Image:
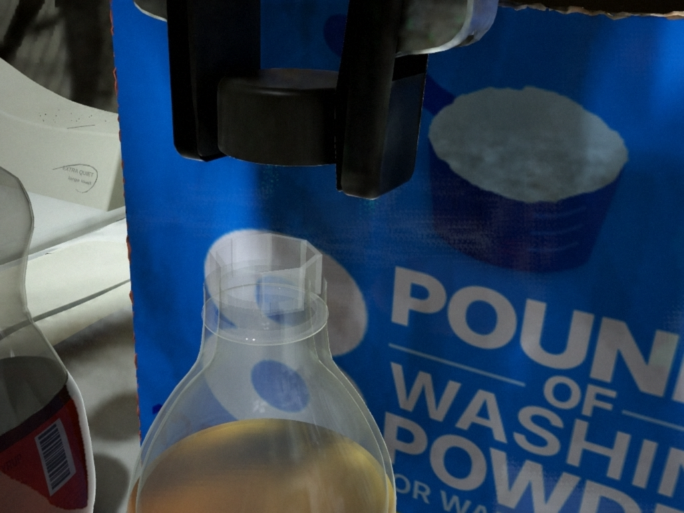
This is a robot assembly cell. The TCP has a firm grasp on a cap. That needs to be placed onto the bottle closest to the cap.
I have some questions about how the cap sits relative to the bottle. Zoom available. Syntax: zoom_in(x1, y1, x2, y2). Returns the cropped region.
zoom_in(100, 50, 490, 440)
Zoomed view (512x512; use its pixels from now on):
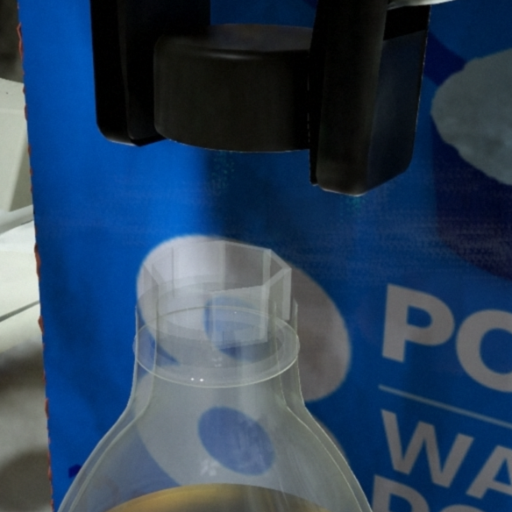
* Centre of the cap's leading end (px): (255, 126)
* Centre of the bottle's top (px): (217, 264)
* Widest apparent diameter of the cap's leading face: 200 px
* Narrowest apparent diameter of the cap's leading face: 48 px
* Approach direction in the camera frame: [-0.05, 0.92, 0.38]
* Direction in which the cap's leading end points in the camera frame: [-0.03, 0.92, 0.38]
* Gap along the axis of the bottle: 25.6 mm
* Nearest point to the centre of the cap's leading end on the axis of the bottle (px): (219, 114)
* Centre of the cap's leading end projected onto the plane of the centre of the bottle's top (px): (251, 282)

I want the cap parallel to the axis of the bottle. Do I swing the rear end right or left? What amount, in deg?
Right, 1°

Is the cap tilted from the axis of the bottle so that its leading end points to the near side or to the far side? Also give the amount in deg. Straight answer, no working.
0°

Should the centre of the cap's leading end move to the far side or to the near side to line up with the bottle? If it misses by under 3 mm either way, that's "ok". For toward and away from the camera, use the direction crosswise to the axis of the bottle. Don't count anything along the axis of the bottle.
Far side

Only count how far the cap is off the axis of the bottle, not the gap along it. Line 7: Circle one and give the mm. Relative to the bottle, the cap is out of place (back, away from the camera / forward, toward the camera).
Forward, toward the camera, 7.2 mm

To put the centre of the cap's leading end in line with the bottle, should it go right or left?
Left
